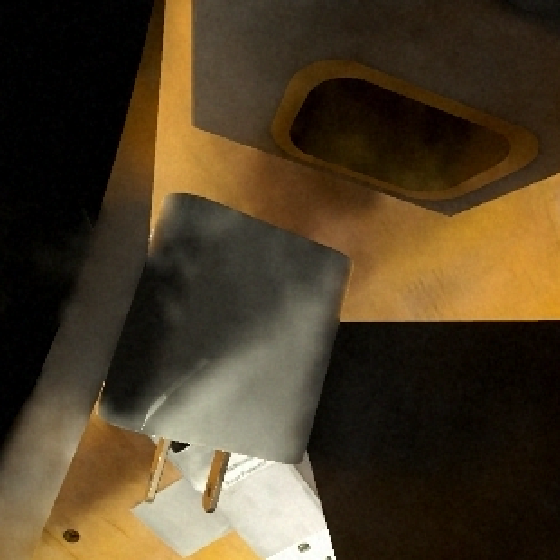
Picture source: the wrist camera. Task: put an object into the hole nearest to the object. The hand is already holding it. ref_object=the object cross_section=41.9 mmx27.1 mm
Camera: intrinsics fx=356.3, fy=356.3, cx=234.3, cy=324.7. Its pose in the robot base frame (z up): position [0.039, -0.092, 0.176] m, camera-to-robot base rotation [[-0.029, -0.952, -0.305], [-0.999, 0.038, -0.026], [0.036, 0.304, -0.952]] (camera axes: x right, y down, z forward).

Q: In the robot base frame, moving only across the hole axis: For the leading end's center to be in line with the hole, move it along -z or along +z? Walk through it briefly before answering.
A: Move right ≈ 23.5 mm, along [-0.24, -0.94, 0.25]
Move farther from the camera ≈ 9.2 mm, along [-0.36, -0.15, -0.92]
z: 23.5 × 0.25 + 9.2 × -0.92 = -2.6 mm
Final answer: -z

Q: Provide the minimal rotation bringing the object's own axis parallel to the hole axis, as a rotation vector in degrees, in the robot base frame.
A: [-1, -4, 1]

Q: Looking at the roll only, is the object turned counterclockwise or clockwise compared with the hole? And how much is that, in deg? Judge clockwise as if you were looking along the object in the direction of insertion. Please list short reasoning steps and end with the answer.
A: Across its leading end, its midline runs from (160, 207) to (334, 273)
Matched to the hole, that would run from (160, 212) to (340, 271)
So it's rolled about 8° clockwise
Final answer: Clockwise, 8°

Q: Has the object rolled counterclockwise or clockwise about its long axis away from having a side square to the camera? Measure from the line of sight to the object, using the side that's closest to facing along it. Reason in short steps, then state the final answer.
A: Across its leading end, its midline runs from (160, 207) to (334, 273)
Square to the camera, that would run from (161, 215) to (344, 269)
So it's rolled about 14° clockwise
Final answer: Clockwise

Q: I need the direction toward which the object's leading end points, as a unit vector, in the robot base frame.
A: [0.88, -0.31, -0.36]

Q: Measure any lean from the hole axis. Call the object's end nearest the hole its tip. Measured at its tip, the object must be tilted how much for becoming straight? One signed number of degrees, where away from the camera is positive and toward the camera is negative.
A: -4°

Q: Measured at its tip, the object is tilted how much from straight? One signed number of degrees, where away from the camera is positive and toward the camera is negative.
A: +4°

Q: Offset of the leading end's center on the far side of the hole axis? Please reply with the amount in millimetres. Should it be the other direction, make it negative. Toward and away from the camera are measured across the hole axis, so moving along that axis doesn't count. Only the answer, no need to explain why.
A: -9.2
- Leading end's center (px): (253, 242)
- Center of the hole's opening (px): (388, 145)
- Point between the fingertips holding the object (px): (217, 311)
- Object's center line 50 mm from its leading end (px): (188, 468)
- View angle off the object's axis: 72°
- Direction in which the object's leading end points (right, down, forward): [0.28, -0.96, 0.09]
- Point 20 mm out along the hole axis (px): (366, 226)
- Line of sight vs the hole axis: 59°

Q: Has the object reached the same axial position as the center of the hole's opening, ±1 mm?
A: No
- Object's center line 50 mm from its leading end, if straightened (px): (191, 463)
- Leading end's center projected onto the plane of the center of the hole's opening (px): (293, 101)
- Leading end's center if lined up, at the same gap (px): (352, 277)
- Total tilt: 4°
